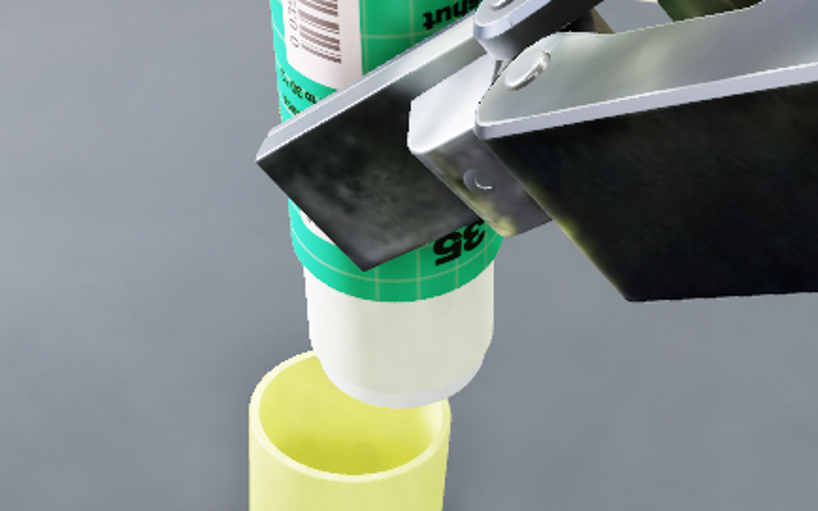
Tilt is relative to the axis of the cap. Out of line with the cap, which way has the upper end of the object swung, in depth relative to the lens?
Toward the lens
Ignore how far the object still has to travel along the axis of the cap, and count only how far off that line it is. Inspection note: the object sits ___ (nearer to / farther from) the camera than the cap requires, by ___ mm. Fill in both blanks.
Farther from, 4.3 mm
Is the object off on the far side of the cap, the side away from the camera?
Yes
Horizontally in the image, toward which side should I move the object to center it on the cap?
The left.
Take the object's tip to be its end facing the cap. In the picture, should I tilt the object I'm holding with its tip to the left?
Yes
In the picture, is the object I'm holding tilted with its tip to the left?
No
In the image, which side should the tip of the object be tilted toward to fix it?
Left
